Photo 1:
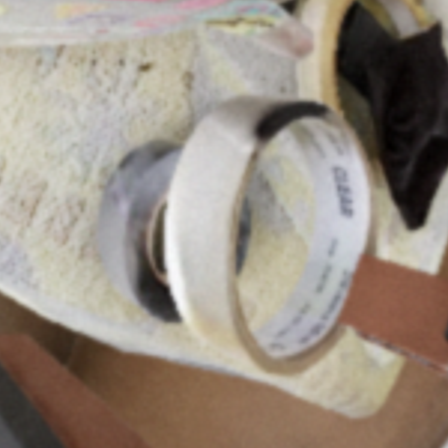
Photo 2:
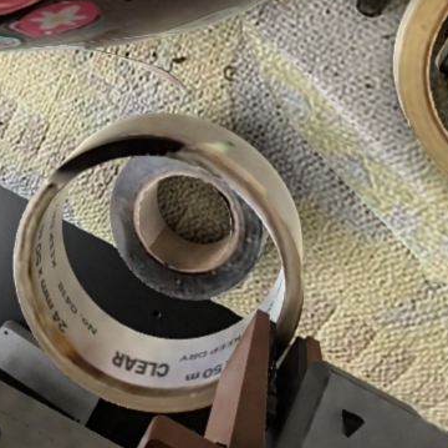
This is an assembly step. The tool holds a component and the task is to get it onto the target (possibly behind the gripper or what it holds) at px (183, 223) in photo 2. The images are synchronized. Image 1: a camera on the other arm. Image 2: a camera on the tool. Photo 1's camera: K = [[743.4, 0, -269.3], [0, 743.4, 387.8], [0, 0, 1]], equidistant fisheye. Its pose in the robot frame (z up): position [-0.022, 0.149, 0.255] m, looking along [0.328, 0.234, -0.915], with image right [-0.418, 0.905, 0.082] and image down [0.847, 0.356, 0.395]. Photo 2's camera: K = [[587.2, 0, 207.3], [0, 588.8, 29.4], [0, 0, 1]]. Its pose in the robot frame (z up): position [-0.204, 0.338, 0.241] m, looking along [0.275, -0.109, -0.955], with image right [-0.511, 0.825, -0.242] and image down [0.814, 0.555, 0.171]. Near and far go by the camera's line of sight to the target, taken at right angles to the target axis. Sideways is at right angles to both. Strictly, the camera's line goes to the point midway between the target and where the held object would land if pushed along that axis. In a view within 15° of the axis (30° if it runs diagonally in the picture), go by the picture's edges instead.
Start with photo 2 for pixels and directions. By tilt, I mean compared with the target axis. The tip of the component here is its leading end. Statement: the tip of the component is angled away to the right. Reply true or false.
false

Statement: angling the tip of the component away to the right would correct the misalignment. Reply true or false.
true

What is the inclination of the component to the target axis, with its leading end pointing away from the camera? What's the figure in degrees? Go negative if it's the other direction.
5

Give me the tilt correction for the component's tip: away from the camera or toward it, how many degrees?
Toward the camera, 5°

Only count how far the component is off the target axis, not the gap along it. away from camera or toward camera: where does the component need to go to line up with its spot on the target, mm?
away from camera, 12.6 mm

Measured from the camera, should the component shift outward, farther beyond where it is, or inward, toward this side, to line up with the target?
Outward

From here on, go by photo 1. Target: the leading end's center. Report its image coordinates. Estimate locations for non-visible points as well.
(252, 223)

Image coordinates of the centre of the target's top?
(191, 237)

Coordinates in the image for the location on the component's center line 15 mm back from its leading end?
(283, 232)

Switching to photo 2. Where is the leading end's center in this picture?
(171, 235)

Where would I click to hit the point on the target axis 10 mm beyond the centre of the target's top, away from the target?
(176, 235)

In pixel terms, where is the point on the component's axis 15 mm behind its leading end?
(163, 256)

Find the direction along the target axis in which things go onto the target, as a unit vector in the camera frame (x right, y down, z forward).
[0.24, -0.17, 0.96]

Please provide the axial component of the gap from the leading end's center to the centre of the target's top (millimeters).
30.9

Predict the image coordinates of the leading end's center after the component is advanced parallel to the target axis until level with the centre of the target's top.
(193, 197)

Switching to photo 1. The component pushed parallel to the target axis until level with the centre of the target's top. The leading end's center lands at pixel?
(201, 206)
